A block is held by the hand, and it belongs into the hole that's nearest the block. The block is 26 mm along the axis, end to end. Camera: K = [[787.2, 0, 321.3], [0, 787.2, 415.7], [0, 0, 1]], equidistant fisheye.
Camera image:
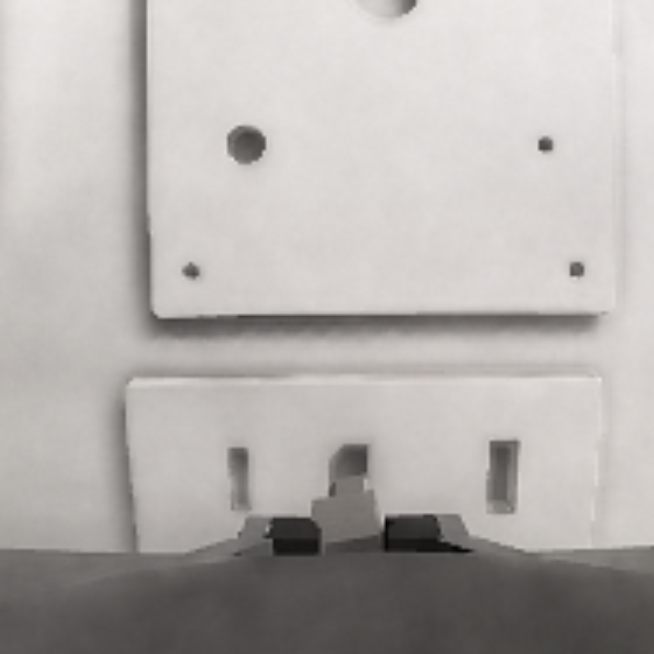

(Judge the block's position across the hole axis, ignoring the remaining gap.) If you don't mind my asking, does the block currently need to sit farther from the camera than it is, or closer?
farther
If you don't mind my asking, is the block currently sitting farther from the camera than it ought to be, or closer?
closer
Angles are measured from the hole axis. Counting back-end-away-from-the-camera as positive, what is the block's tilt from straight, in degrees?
12 degrees
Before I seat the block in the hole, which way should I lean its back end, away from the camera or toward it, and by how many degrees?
Toward the camera, by 12 degrees.
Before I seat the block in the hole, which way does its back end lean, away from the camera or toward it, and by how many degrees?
Away from the camera, by 12 degrees.
